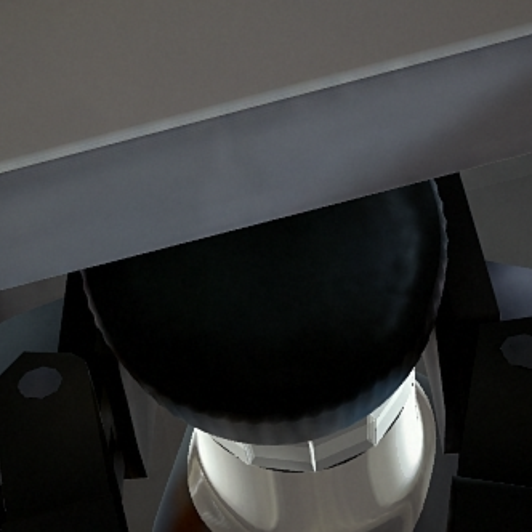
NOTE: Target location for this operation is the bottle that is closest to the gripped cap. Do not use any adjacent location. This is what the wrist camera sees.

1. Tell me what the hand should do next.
Swing the gripped cap's tail end 8° to the far side, pivoting on its lower end. Shift the gripped cap 1.9 mm right and 2.8 mm to the far side. Then push it straight on.

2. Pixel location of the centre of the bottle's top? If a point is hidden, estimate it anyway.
(289, 322)

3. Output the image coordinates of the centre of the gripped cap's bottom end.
(267, 273)

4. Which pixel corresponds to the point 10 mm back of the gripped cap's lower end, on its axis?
(262, 247)

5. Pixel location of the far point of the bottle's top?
(272, 210)

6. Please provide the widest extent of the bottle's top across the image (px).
256

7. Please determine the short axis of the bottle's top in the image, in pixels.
236

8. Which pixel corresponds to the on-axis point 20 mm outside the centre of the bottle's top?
(281, 260)

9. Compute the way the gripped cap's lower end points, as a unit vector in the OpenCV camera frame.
[0.15, 0.39, 0.91]

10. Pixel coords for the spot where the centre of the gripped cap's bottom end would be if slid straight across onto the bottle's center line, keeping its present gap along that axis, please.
(279, 250)

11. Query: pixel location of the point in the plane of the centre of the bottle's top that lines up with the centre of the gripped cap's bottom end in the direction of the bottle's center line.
(279, 343)
